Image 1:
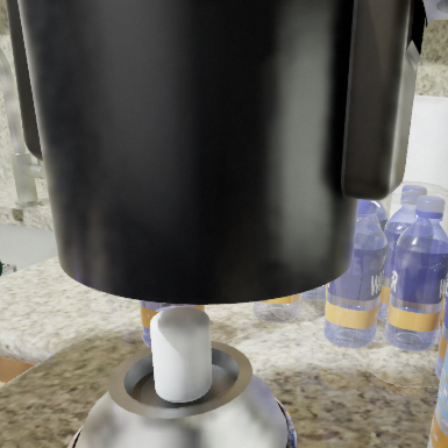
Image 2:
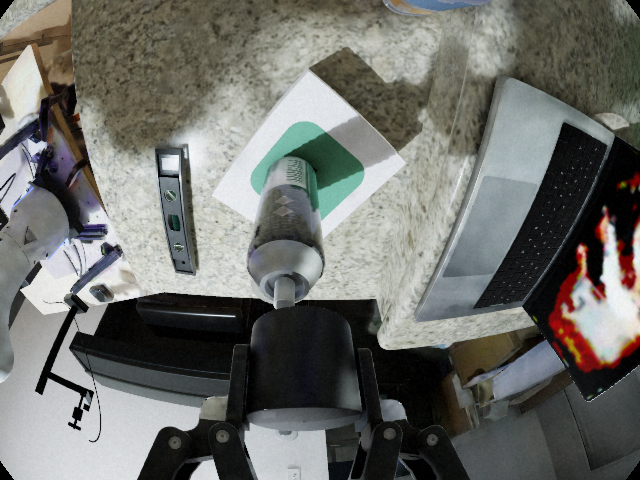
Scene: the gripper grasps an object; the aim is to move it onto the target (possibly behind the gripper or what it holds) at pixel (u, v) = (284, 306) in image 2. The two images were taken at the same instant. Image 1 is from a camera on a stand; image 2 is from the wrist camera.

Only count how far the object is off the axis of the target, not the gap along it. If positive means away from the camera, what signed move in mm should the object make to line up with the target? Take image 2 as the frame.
-2 mm
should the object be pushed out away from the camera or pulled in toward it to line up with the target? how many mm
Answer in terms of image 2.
pulled in toward the camera, 2 mm
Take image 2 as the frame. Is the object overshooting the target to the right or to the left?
right
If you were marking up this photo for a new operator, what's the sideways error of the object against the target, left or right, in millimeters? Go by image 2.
Right, 9 mm
